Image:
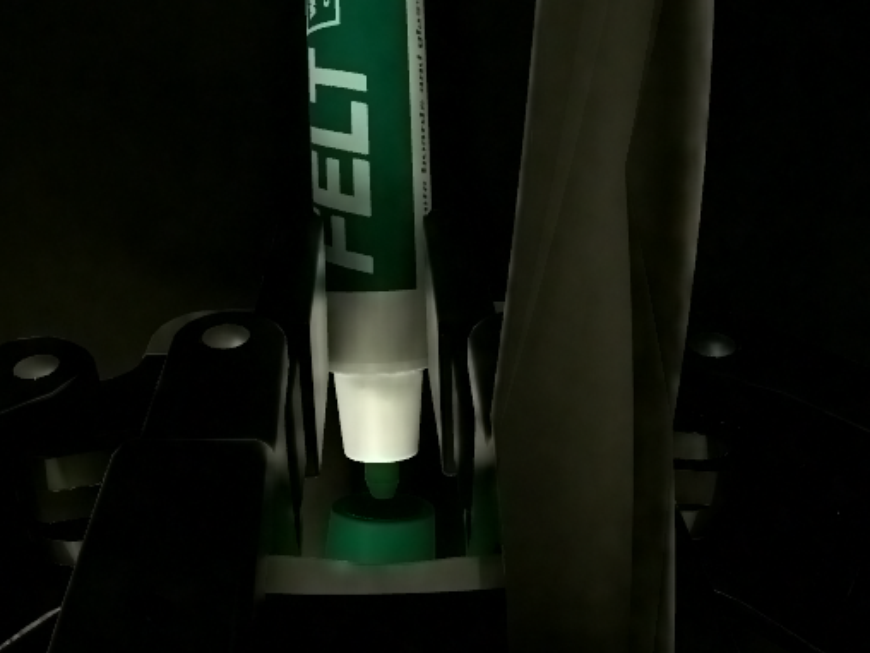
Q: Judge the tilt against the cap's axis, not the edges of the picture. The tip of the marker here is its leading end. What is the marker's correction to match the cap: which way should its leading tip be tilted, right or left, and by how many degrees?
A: Left, 5 degrees
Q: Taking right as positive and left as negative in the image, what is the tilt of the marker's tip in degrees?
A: 5°
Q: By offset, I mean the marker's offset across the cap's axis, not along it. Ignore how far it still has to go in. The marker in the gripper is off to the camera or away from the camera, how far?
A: To the camera, 2.0 mm.
